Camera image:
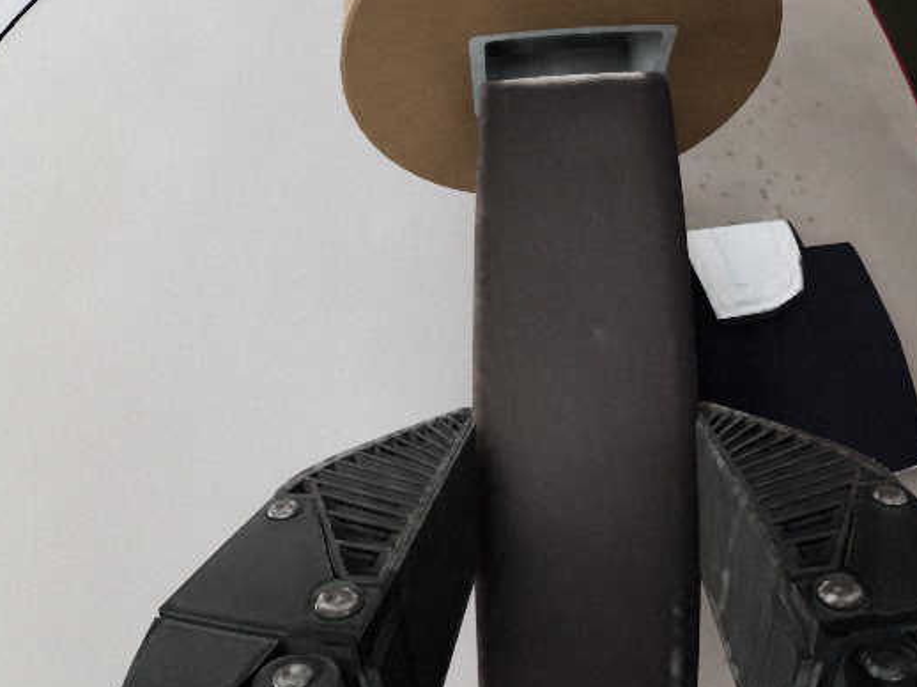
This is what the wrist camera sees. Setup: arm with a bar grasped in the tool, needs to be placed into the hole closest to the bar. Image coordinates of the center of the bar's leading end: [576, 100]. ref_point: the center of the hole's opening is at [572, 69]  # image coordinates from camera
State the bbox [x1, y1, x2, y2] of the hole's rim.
[483, 30, 663, 111]

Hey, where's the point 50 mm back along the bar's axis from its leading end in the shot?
[583, 304]

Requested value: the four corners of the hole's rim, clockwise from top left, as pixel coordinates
[483, 42], [663, 30], [646, 96], [487, 111]

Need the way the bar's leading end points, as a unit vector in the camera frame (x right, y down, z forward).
[-0.01, -0.99, 0.13]

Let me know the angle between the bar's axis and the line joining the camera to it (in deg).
54 degrees

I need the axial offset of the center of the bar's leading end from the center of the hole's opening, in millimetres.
11.0 mm

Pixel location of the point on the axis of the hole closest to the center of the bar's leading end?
[582, 99]

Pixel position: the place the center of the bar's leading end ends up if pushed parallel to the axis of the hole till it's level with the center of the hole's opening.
[566, 70]

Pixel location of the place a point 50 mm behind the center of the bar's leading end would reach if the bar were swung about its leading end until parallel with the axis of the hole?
[631, 287]

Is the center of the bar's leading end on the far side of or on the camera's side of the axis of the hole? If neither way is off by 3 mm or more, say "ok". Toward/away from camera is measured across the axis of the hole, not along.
ok

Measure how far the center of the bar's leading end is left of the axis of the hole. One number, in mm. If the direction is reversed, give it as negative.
1.5

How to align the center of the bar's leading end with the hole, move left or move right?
Right

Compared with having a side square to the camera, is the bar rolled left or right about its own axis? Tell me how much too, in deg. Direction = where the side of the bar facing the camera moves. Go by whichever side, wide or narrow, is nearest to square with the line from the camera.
Left, 2 degrees

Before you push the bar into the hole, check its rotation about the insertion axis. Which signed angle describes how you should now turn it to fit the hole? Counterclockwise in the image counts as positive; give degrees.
-10°

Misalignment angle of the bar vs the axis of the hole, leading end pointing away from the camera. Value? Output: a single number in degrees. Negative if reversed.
-6

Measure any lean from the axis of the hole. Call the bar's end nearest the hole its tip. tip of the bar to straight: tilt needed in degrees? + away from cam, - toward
+6°

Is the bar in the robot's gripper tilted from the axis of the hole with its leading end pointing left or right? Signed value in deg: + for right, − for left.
12

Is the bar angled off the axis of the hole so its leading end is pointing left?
No
